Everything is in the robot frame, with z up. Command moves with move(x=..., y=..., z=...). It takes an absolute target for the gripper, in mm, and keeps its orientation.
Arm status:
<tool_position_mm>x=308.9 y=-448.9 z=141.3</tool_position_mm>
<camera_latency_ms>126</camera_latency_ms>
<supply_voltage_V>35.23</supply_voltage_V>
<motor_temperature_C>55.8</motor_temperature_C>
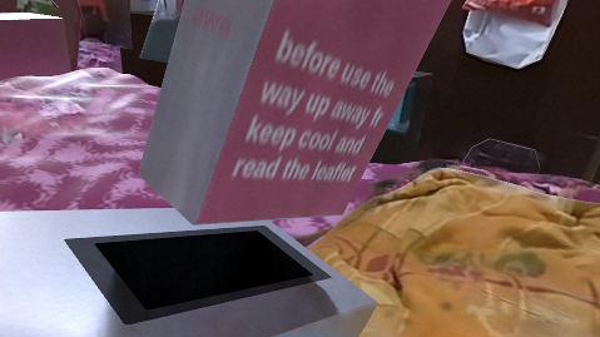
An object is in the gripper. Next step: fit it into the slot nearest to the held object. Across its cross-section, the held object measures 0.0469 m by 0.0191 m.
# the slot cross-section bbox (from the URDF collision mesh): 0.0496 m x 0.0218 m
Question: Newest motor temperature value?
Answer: 55.8 C

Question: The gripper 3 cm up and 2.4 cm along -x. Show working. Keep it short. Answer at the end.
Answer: Now at x=308.9 y=-448.9 z=141.3
Move by x=-24.0 y=0.0 z=30.0
x: 308.9 - 24.0 = 284.9
y: -448.9 + 0.0 = -448.9
z: 141.3 + 30.0 = 171.3
=> move(x=284.9, y=-448.9, z=171.3)
